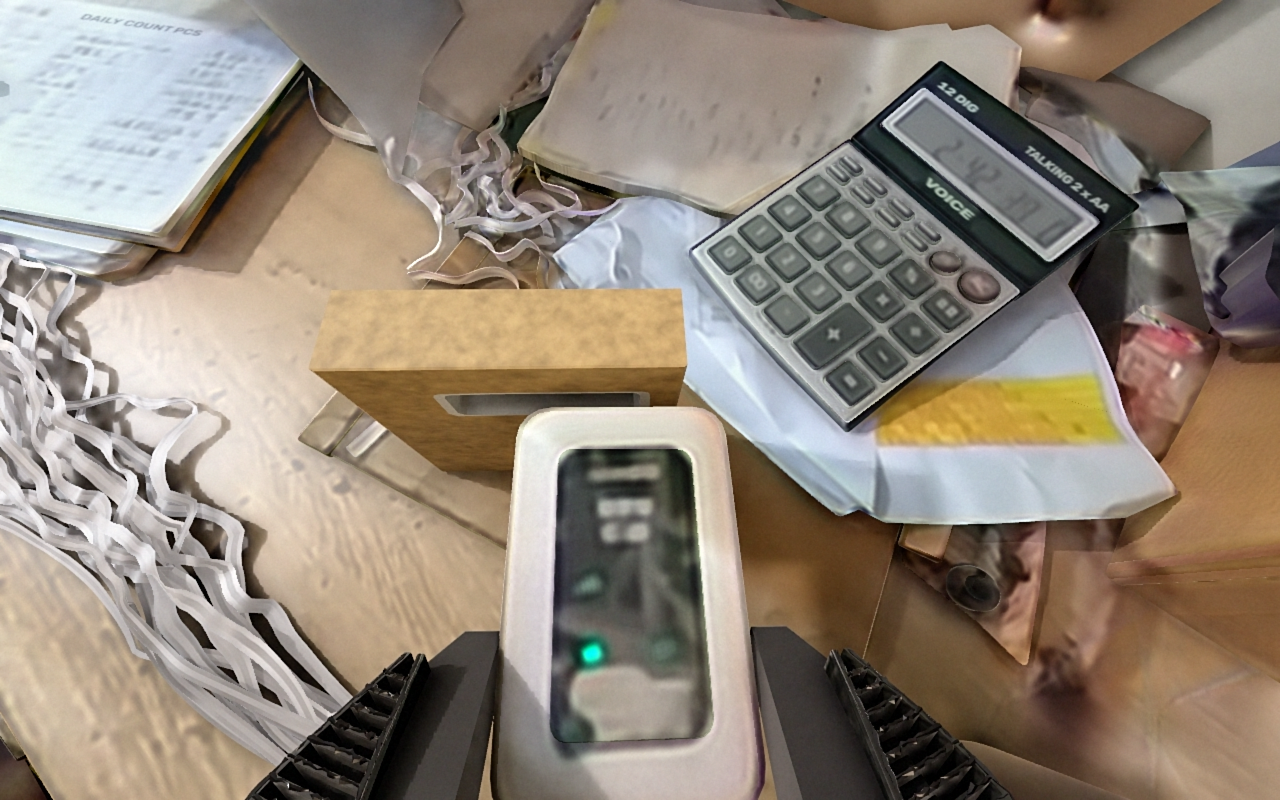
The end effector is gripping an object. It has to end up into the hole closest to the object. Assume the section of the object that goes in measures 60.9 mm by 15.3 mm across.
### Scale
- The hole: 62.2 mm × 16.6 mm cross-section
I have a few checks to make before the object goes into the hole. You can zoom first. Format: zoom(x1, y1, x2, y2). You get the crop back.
zoom(290, 110, 980, 800)
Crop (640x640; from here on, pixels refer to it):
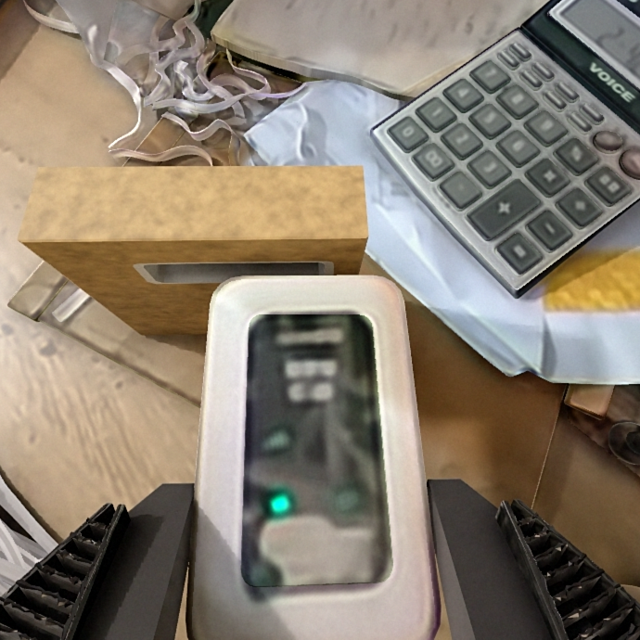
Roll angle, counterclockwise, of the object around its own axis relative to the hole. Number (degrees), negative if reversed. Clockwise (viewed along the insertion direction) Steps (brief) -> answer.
Across its leading end, its midline runs from (230, 281) to (383, 278)
Matched to the hole, that would run from (230, 281) to (383, 278)
So it's rolled about 0°
Final answer: 0
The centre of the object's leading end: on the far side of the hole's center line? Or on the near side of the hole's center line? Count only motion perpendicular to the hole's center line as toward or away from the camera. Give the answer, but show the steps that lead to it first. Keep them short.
Leading end at (307, 280), hole at (237, 272)
Gap along the axis ≈ 7.5 mm
Pushed straight in, it lands at (307, 259)
Its miss has a component of 14.7 px to the near side
Scale that way ≈ 1.2 px/mm
Offset = 14.7 / 1.2 = 12.2 mm
Final answer: near side
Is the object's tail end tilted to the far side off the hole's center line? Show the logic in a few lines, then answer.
If it were straight, the object would be seen about 67° from end-on
It's seen about 69° from end-on
Its tail end leans 69 - 67 = 2° to the far side, so its leading end points to the near side
Final answer: yes
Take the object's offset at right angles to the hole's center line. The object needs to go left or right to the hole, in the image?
Left
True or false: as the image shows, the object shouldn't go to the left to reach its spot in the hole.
False
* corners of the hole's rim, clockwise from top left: (141, 264), (325, 261), (324, 280), (157, 283)
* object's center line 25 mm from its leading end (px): (308, 355)
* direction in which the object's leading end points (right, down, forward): [-0.03, -0.92, 0.38]
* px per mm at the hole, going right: 2.9
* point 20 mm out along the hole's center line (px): (234, 327)
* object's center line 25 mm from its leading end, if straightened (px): (308, 355)
